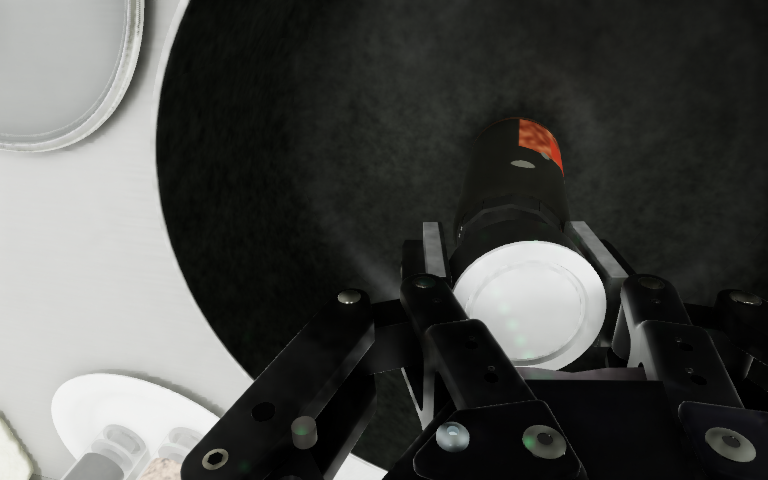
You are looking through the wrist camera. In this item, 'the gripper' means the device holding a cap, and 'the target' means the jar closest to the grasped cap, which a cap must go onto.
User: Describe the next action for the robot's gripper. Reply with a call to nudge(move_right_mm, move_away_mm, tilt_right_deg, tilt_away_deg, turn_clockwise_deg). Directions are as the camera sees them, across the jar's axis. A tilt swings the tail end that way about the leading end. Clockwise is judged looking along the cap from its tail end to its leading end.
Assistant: nudge(-1.5, 3.4, -13, 8, 0)
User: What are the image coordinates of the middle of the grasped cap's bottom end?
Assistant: [512, 284]
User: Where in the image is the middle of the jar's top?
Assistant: [509, 250]
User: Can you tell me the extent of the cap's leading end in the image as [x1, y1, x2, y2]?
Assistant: [442, 219, 584, 343]
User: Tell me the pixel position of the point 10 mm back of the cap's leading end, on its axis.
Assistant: [520, 302]
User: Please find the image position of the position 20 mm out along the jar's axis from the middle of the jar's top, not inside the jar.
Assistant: [507, 286]
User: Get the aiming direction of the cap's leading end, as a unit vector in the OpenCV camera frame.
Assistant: [0.03, -0.40, 0.92]
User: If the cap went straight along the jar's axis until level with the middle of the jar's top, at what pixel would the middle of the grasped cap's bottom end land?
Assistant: [514, 242]
